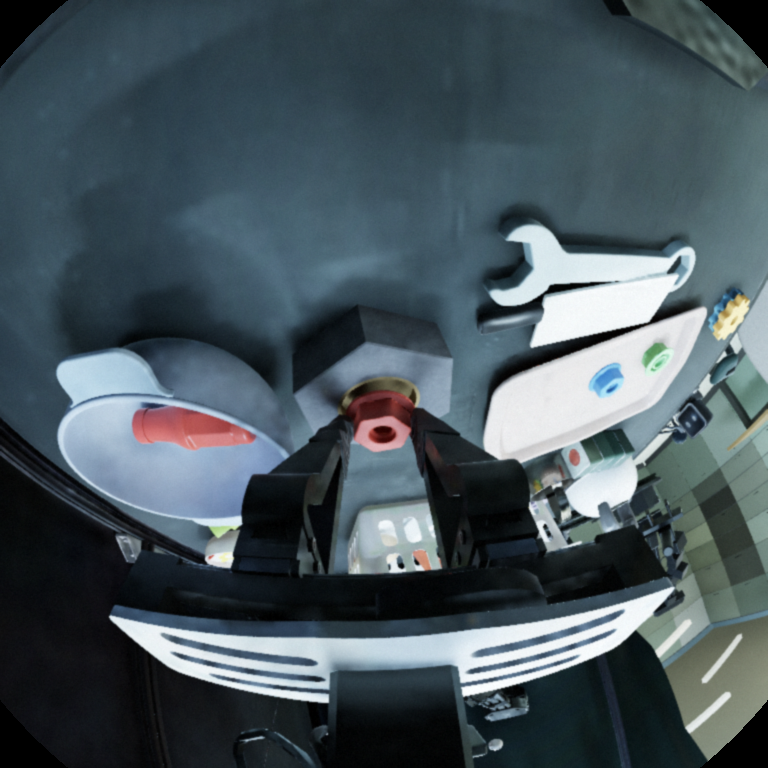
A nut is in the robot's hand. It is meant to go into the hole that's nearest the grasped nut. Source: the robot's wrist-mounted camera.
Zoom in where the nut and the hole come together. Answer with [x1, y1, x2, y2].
[320, 340, 470, 490]
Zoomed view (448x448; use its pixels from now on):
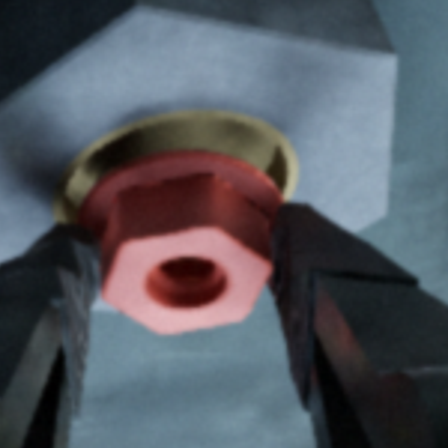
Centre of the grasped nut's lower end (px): (182, 223)
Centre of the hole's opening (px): (177, 194)
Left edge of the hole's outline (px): (65, 220)
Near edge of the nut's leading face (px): (166, 147)
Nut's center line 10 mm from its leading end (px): (185, 270)
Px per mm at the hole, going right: 6.0
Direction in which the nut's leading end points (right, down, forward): [-0.05, -0.67, 0.74]
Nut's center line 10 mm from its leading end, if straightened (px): (194, 274)
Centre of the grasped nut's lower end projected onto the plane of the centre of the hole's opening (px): (175, 195)

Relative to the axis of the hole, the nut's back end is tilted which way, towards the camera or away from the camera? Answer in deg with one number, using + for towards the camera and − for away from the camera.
9

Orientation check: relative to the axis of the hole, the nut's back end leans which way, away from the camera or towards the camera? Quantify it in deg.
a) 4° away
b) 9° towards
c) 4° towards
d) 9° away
b

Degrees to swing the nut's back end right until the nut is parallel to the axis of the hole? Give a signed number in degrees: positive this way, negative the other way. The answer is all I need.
7

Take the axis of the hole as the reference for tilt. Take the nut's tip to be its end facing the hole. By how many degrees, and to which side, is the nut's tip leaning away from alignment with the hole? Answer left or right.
7 degrees, right
